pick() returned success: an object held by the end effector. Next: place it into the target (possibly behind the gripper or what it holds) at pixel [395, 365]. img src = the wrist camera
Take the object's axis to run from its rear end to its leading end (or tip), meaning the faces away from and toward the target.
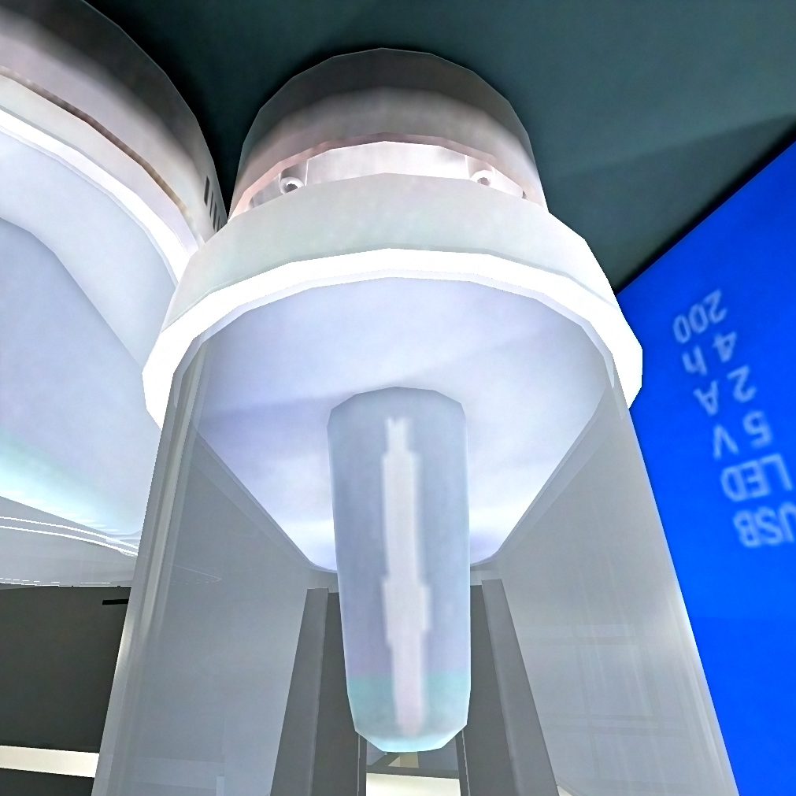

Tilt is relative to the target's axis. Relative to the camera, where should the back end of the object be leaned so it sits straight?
Away from the camera

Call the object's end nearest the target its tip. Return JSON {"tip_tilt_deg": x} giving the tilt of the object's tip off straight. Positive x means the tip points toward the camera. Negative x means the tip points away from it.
{"tip_tilt_deg": -7}

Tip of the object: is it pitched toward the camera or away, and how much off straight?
Away, 7°

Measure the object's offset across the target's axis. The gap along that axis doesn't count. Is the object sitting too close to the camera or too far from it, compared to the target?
Too close

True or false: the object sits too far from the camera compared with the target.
False
